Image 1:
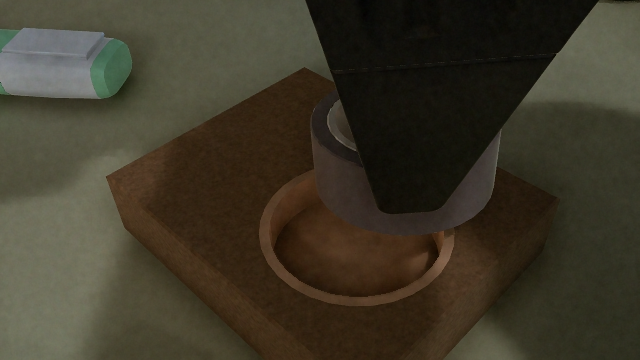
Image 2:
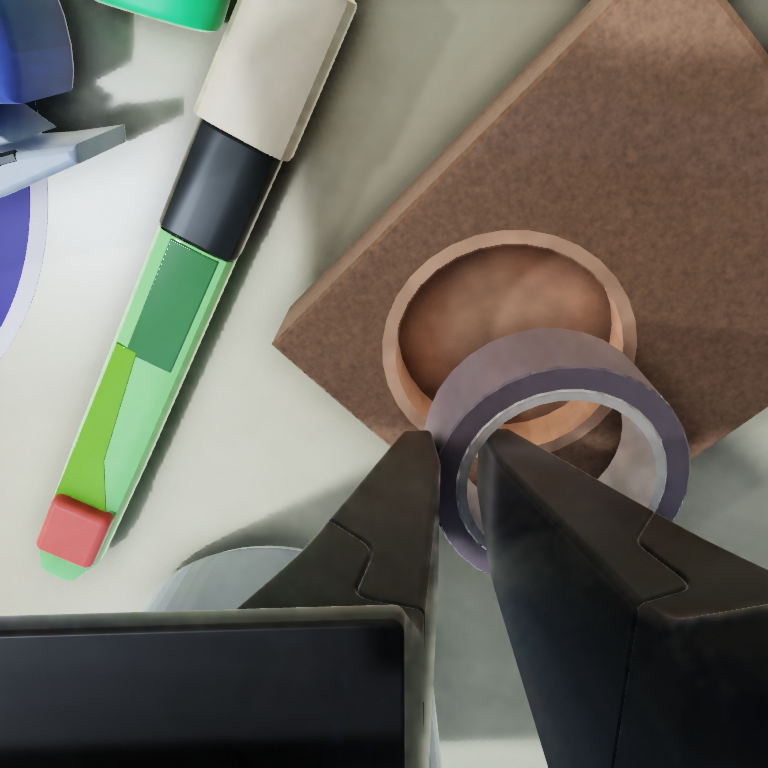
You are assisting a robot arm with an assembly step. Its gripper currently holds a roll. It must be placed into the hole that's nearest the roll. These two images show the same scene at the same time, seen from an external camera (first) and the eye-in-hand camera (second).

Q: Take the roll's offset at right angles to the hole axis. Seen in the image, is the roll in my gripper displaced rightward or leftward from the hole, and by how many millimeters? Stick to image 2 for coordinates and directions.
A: Rightward, 2.1 mm
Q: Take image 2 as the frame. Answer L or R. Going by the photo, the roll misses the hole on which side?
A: R
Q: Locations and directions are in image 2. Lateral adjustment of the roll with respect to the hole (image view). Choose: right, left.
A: Left
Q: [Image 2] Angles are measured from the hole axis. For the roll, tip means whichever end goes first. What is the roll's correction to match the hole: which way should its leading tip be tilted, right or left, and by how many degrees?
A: Right, 6 degrees
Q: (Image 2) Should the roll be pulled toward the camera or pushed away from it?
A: pulled
